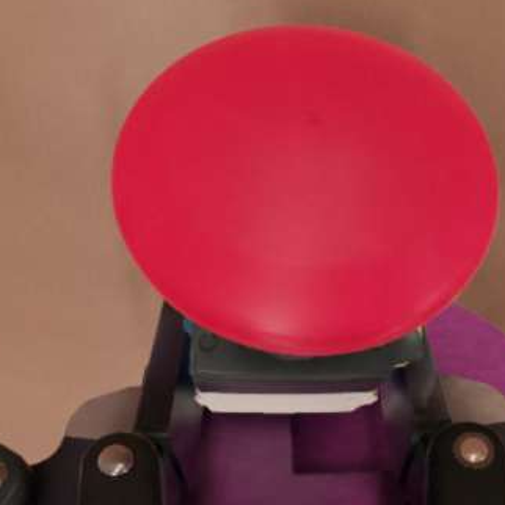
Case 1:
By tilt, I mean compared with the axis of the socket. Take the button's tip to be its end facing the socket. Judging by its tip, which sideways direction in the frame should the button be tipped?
Right
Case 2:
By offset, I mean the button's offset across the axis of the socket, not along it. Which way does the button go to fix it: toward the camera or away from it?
Toward the camera, 7.9 mm.
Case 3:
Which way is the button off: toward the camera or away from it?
Away from the camera, 7.9 mm.
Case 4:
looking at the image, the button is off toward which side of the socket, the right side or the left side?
the left side
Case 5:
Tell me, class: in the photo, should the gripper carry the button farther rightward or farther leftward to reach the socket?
It should carry it farther rightward.
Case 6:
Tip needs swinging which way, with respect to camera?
Toward the camera.
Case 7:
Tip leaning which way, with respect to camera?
Away from the camera.
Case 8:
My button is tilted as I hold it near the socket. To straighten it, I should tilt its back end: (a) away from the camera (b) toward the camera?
a
